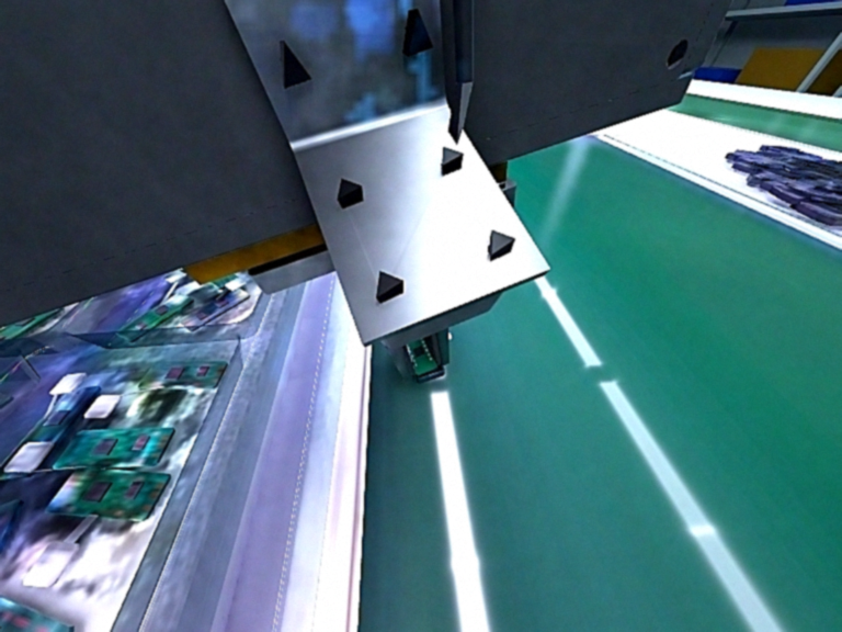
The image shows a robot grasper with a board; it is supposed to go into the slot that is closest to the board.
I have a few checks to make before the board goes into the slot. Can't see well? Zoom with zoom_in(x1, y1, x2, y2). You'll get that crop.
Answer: zoom_in(340, 300, 450, 410)
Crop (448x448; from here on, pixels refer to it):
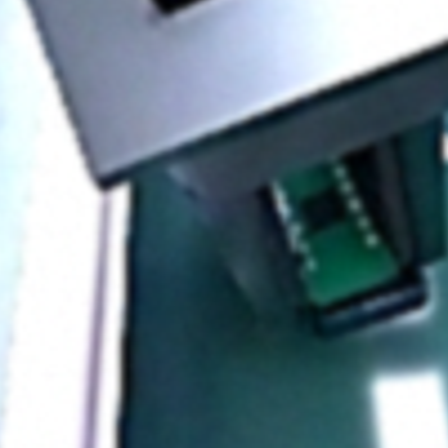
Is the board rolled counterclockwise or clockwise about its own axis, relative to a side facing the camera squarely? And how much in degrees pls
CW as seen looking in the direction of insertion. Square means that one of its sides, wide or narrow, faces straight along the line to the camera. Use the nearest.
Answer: Counterclockwise, 7°
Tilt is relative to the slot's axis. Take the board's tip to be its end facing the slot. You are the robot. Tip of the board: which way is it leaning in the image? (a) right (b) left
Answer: a
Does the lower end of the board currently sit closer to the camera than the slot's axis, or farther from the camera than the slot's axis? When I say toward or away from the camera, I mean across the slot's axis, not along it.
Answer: Closer
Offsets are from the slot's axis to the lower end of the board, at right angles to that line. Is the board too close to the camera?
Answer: Yes.
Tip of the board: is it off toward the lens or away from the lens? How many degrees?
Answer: Away from the lens, 8°
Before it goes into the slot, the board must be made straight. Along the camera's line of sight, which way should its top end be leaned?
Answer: Away from the camera
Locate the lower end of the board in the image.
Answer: (316, 197)
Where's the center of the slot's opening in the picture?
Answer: (328, 206)
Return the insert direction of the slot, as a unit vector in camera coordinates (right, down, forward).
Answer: [-0.02, 0.70, 0.71]
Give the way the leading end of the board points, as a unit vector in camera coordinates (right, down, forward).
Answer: [0.13, 0.60, 0.79]
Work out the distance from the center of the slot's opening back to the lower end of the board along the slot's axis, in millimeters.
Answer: 5.8 mm
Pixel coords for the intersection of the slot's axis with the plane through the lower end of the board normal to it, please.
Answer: (329, 178)
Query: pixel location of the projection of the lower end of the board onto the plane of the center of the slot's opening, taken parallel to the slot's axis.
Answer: (315, 225)
